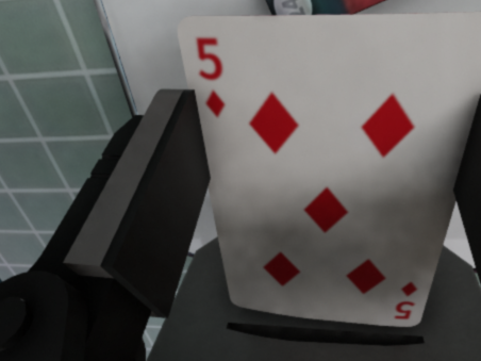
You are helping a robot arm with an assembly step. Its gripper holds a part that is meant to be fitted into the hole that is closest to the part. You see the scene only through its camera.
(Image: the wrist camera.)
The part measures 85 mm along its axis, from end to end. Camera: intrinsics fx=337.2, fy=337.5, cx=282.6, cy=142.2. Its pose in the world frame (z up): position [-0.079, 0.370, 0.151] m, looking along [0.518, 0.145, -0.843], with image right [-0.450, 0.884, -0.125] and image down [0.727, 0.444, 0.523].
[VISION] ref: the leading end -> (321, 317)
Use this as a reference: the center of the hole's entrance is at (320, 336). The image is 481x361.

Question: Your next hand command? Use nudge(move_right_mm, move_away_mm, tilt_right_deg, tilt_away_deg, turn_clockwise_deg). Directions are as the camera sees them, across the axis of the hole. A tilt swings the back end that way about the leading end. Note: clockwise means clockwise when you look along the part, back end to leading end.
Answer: nudge(-0.4, -3.2, -3, 0, 0)
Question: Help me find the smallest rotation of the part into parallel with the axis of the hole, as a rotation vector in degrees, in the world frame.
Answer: [0, 0, 3]
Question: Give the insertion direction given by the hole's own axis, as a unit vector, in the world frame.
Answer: [0.85, 0.53, 0.00]
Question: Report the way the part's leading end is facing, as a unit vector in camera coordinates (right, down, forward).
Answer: [0.03, 0.85, 0.52]
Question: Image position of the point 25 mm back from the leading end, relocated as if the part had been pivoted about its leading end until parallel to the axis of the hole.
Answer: (318, 260)
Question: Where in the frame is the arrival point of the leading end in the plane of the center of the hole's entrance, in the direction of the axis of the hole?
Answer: (321, 325)
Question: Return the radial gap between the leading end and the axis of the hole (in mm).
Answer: 3.2
